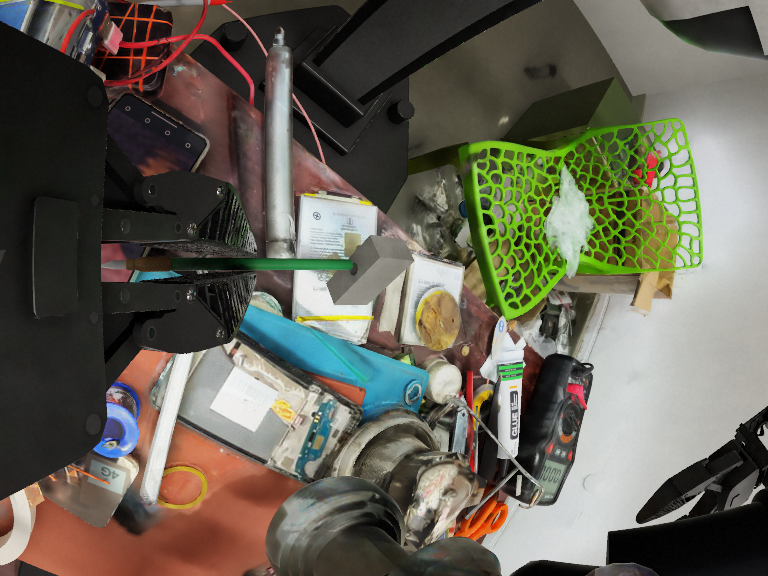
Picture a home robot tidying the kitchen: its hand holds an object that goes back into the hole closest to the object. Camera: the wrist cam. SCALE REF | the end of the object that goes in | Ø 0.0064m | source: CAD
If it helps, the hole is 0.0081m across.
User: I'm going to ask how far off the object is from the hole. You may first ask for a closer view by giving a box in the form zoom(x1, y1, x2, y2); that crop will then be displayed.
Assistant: zoom(300, 220, 400, 320)
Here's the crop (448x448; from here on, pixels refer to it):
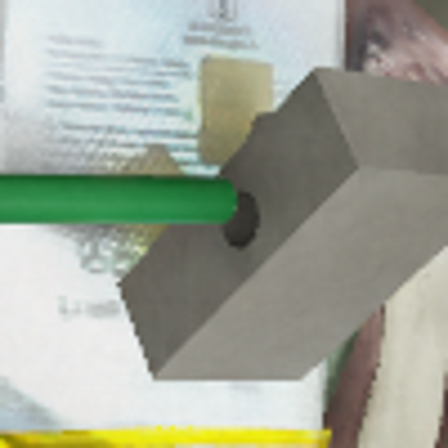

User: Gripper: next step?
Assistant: Tilt the object's back end 3.3° up in the image, pivoting on its leading end. Shift the object 2.5 mm down in the image and 1.5 mm away from the camera. Then guide it straight in.
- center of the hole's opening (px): (240, 219)
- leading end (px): (224, 200)
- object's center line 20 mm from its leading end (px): (105, 199)
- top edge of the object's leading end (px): (225, 176)
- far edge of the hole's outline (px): (221, 218)
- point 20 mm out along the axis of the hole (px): (124, 211)
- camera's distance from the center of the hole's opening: 24.8 cm
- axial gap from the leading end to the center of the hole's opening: 4.4 mm
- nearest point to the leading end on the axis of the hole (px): (215, 217)
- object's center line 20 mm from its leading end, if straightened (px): (105, 190)
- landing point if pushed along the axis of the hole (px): (248, 202)
